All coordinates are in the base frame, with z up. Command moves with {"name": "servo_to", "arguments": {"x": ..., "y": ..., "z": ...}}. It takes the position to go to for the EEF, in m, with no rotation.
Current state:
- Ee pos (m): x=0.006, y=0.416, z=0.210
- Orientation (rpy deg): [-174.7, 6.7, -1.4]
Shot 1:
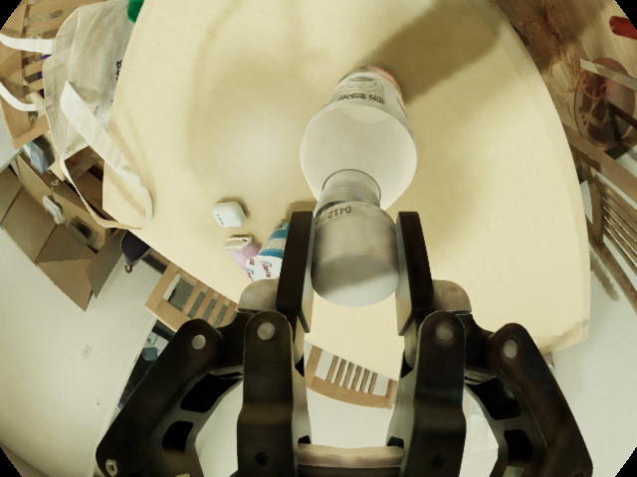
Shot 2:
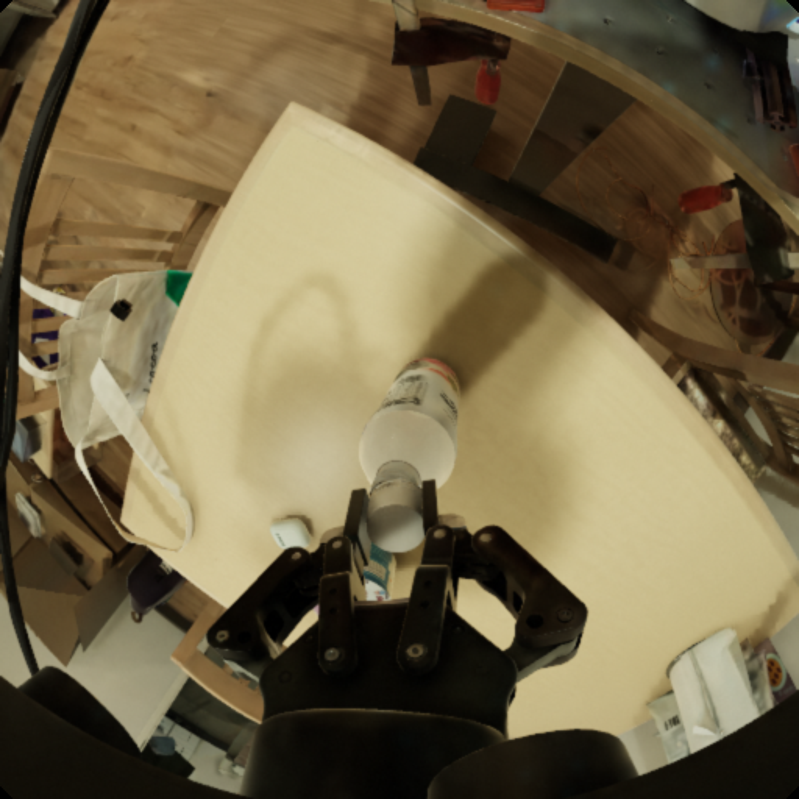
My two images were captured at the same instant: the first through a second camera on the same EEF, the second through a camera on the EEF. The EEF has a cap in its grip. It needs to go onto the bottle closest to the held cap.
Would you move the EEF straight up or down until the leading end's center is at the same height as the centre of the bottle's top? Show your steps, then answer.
Now at x=0.006, y=0.416, z=0.210
Move by x=0.000, y=0.000, z=-0.003
x: 0.006 + 0.000 = 0.006
y: 0.416 + 0.000 = 0.416
z: 0.210 - 0.003 = 0.207
=> {"name": "servo_to", "arguments": {"x": 0.006, "y": 0.416, "z": 0.207}}
